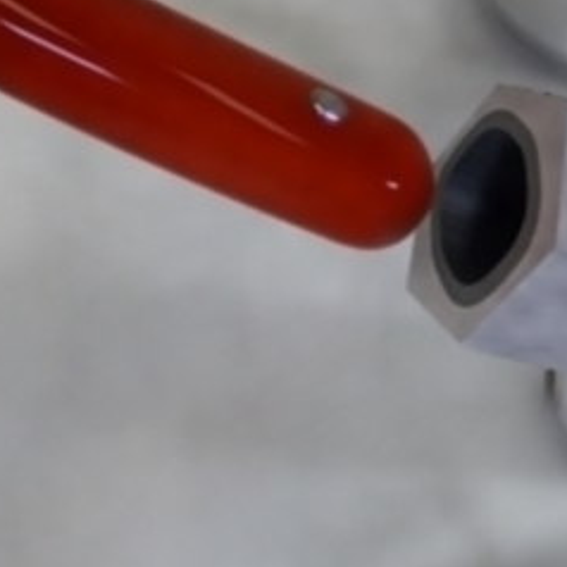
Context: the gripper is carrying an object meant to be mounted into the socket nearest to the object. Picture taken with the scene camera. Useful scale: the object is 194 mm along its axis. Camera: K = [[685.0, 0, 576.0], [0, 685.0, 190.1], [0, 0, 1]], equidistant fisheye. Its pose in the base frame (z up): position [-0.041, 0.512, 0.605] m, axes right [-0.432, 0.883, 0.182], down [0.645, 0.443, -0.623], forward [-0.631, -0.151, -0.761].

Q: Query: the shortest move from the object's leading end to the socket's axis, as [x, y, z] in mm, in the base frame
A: [-0.8, 2.0, 3.2]

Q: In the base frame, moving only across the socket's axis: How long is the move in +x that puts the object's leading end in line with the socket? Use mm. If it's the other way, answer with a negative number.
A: -1

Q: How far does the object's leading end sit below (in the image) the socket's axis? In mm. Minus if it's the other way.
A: 2

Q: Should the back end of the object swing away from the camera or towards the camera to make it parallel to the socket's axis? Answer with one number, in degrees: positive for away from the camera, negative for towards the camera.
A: -1

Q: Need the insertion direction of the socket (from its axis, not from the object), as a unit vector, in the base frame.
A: [-0.48, 0.69, -0.54]

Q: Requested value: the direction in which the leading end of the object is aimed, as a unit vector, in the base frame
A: [-0.46, 0.70, -0.54]

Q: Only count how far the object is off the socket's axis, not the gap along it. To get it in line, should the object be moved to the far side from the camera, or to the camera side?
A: To the camera side, 3 mm.

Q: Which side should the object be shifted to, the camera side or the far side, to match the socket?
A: The camera side, 3 mm.
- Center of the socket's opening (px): [479, 203]
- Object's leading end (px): [425, 202]
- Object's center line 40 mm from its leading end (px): [108, 64]
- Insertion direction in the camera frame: [0.72, 0.34, 0.61]
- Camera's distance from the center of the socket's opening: 8.2 cm
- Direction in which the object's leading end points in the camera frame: [0.72, 0.35, 0.60]
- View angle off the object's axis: 65°
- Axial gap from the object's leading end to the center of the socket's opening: 5 mm
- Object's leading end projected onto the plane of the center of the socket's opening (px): [460, 216]
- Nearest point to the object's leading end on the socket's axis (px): [443, 188]
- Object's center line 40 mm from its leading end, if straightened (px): [106, 68]
